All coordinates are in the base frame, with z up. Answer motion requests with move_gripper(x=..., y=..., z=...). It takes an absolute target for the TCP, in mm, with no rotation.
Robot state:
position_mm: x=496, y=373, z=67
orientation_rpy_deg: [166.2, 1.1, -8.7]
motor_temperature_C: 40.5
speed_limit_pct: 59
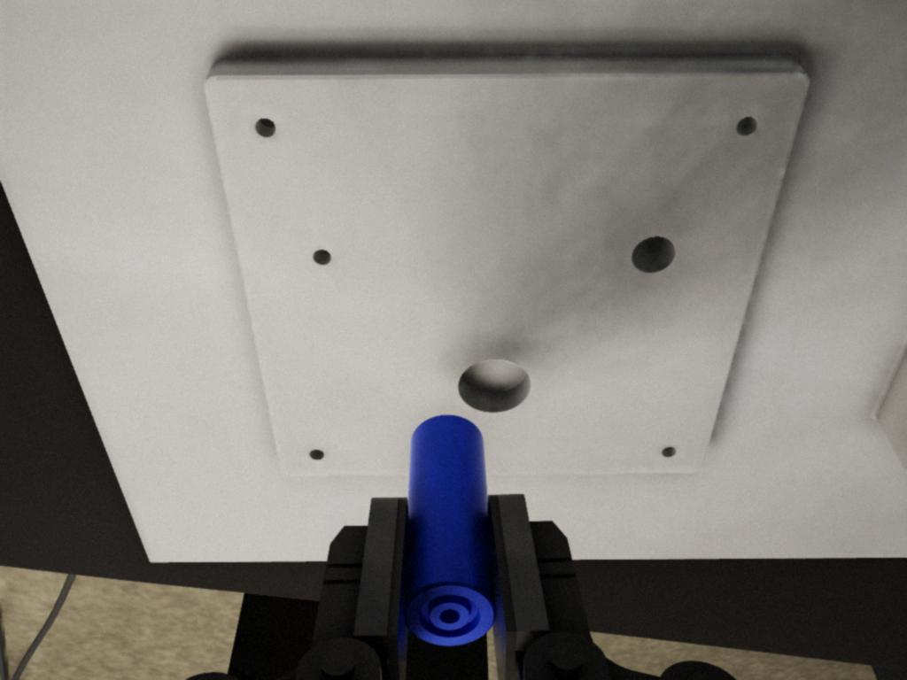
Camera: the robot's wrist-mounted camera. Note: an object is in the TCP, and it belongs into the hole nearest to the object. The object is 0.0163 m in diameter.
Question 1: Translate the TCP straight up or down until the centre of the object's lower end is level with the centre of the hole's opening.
move_gripper(x=496, y=373, z=49)
